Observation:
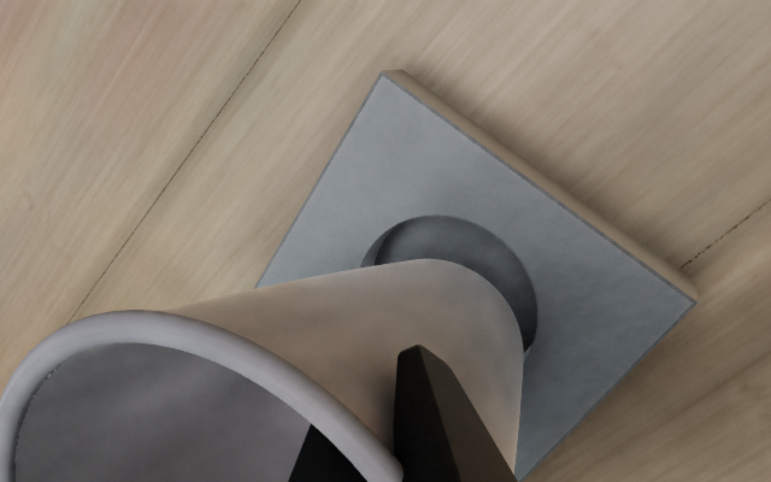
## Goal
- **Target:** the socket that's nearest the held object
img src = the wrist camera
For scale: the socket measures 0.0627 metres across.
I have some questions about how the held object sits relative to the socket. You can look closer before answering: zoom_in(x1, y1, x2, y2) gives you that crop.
zoom_in(260, 92, 650, 482)
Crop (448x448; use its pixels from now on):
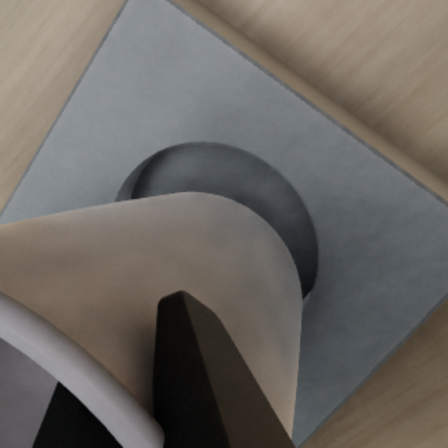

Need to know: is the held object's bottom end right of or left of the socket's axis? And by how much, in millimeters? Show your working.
Leading end at (205, 285), socket at (208, 247)
Gap along the axis ≈ 6.8 mm
Pushed straight in, it lands at (212, 276)
Its miss has a component of 4.7 px right
Scale that way ≈ 3.34 px/mm
Offset = 4.7 / 3.34 = 1.4 mm
Final answer: right, 1.4 mm

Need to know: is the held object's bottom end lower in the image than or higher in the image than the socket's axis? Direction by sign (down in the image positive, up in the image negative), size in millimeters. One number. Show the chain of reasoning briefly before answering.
Leading end at (205, 285), socket at (208, 247)
Gap along the axis ≈ 6.8 mm
Pushed straight in, it lands at (212, 276)
Its miss has a component of 28.2 px down in the image
Scale that way ≈ 3.22 px/mm
Offset = 28.2 / 3.22 = 8.8 mm
Final answer: 8.8
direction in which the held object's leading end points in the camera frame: [0.42, -0.25, 0.87]
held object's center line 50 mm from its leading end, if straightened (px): (139, 369)
